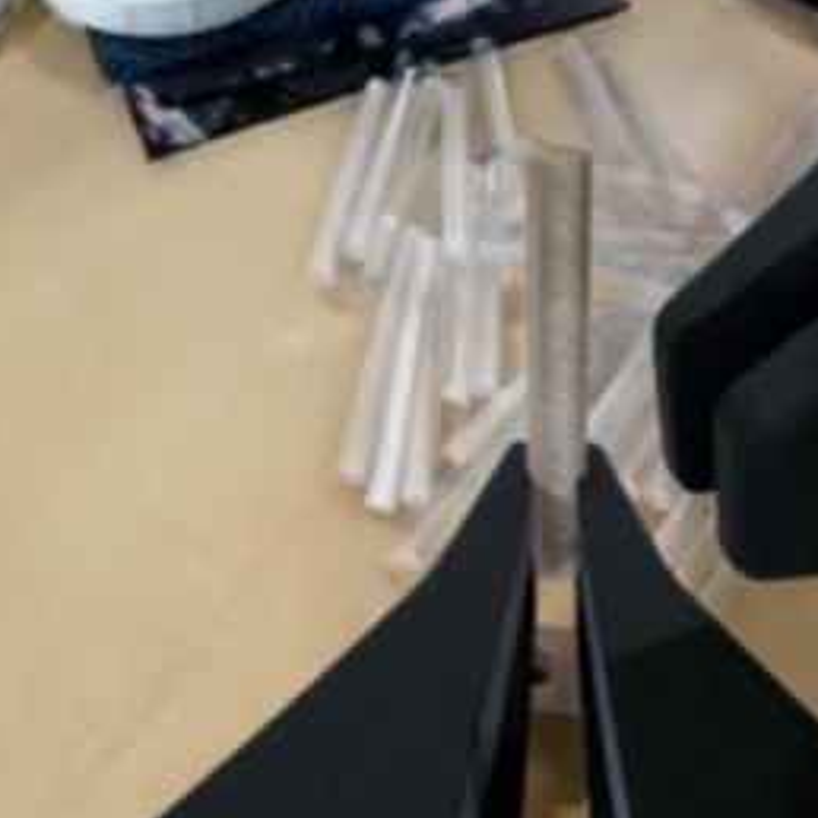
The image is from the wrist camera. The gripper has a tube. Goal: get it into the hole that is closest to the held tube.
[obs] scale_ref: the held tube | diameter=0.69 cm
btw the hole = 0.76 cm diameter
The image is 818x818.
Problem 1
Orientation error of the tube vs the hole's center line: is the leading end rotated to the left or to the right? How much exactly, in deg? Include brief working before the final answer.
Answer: Leading end at (556, 564)
50 mm back along its center line: (558, 184)
If it were straight, that would be at (586, 215)
The difference has a component of 30.7 px to the left
At about 10.28 px/mm, that's 30.7 / 10.28 = 3.0 mm
Its tail end leans asin(3.0 / 50) = 3° that way, so its leading end points to the right
Answer: 3° right
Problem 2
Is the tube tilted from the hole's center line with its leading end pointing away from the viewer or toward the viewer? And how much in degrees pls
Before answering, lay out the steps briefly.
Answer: If it were straight, the tube would be seen about 39° from end-on
It's seen about 48° from end-on
Its tail end leans 48 - 39 = 9° away from the viewer, so its leading end points toward the viewer
Answer: 9° toward
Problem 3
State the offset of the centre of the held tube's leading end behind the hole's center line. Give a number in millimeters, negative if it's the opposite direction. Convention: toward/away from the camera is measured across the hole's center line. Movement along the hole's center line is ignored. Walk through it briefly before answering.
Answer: Leading end at (556, 564), hole at (529, 666)
Gap along the axis ≈ 28.3 mm
Pushed straight in, it lands at (547, 677)
Its miss has a component of 10.2 px toward the viewer
Scale that way ≈ 5.33 px/mm
Offset = 10.2 / 5.33 = 1.9 mm
Answer: -1.9
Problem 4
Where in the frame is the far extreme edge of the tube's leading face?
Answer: (558, 547)
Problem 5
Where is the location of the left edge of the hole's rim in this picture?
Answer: (504, 664)
